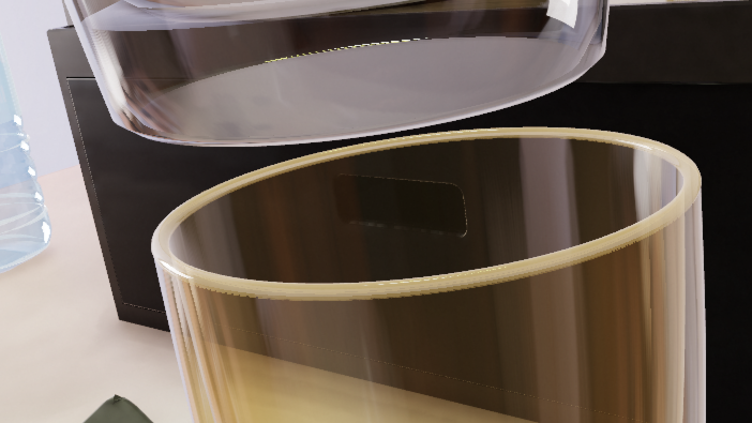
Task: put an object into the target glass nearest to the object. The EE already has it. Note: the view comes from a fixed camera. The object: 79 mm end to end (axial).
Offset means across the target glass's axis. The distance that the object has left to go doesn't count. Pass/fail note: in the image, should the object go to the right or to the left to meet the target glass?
To the right

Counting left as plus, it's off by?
6.2 mm

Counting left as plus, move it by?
-6.2 mm
